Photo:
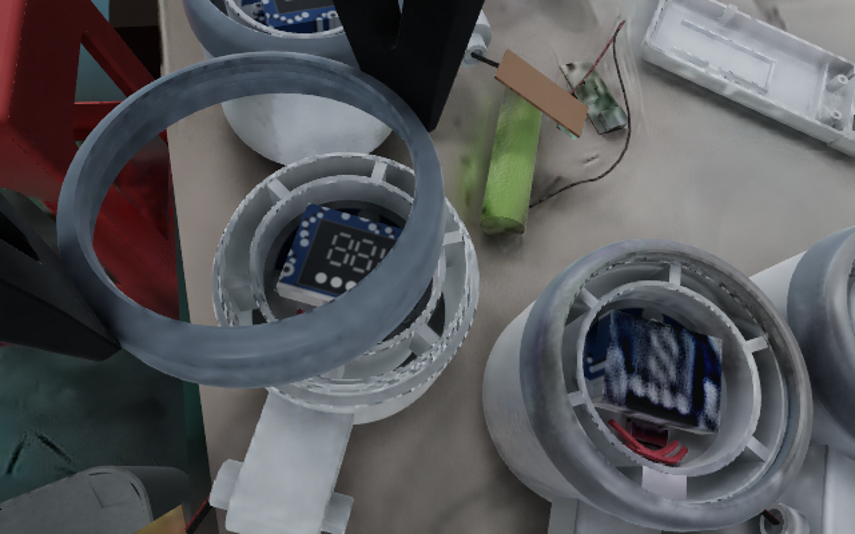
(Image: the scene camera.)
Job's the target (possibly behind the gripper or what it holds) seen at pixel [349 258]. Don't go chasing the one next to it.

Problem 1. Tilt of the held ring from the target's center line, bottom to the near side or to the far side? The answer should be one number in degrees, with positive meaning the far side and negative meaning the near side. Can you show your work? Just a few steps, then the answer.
If it were straight, the held ring would be seen about 28° from end-on
It's seen about 36° from end-on
Its top leans 36 - 28 = 8° to the far side, so its bottom points to the near side
Answer: -8
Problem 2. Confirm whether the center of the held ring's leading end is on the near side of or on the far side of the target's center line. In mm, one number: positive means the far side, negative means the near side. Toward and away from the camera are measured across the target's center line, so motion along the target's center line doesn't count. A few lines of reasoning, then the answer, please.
Bottom at (269, 215), target at (349, 258)
Gap along the axis ≈ 17.8 mm
Pushed straight on, it lands at (282, 254)
Its miss has a component of 14.6 px to the far side
Scale that way ≈ 4.56 px/mm
Offset = 14.6 / 4.56 = 3.2 mm
Answer: 3.2
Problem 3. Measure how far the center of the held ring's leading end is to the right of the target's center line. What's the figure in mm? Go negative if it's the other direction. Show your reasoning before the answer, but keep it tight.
Bottom at (269, 215), target at (349, 258)
Gap along the axis ≈ 17.8 mm
Pushed straight on, it lands at (282, 254)
Its miss has a component of 64.8 px left
Scale that way ≈ 5.02 px/mm
Offset = 64.8 / 5.02 = 12.9 mm
Answer: -12.9
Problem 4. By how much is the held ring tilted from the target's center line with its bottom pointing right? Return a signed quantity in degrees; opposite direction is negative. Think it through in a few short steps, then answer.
Bottom at (269, 215)
10 mm back along its center line: (255, 179)
If it were straight, that would be at (260, 186)
The difference has a component of 3.8 px left
At about 6.77 px/mm, that's 3.8 / 6.77 = 0.6 mm
Its top leans asin(0.6 / 10) = 3° that way, so its bottom points right
Answer: 3
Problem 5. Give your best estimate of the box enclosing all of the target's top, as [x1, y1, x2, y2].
[217, 150, 473, 386]
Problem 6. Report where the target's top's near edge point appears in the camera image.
(373, 384)
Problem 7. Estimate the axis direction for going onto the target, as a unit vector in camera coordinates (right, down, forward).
[-0.13, 0.36, 0.93]
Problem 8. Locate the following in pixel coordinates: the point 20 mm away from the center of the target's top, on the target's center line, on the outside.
(348, 215)
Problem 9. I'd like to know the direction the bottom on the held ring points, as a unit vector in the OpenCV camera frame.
[-0.04, 0.47, 0.88]
